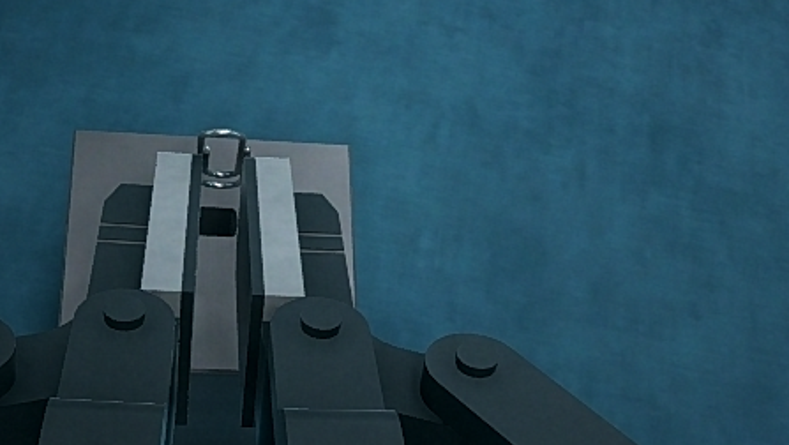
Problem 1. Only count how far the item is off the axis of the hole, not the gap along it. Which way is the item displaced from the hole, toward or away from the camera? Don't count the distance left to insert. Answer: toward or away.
toward
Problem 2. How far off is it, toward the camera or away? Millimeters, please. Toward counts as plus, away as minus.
+5.2 mm
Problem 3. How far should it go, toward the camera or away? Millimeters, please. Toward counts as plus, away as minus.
-5.2 mm
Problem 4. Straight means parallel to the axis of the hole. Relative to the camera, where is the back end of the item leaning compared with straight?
Toward the camera
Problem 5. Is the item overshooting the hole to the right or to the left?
right
